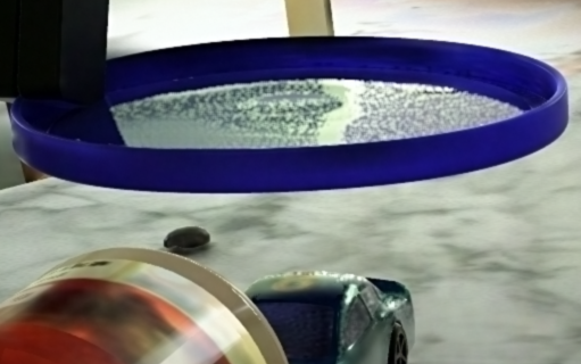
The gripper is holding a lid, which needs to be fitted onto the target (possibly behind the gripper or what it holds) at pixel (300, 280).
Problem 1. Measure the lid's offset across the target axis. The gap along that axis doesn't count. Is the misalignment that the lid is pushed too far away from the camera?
Yes
